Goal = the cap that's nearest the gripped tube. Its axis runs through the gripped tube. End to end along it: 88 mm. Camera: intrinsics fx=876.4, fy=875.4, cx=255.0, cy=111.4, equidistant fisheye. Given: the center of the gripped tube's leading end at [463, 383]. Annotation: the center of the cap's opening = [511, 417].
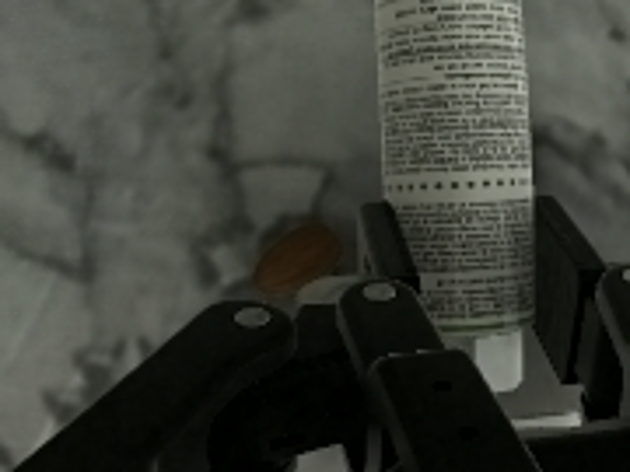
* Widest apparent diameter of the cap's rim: 126 px
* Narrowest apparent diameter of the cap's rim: 6 px
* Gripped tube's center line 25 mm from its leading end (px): [461, 256]
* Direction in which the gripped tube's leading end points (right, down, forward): [0.03, 0.99, -0.09]
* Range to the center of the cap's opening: 17.7 cm
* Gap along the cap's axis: 8 mm
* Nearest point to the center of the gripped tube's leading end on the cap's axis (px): [508, 379]
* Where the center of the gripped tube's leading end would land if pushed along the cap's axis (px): [465, 422]
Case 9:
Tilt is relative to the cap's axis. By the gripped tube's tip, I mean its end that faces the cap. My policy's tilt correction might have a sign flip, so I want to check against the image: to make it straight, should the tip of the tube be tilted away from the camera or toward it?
The tip should be tilted toward the camera.
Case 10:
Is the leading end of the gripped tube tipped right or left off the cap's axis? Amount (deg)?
3° left
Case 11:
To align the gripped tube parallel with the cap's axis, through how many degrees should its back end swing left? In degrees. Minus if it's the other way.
3
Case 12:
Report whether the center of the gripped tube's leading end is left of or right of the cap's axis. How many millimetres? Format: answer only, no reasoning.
9 mm left
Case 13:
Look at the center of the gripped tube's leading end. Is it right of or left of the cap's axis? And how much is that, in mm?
9 mm left
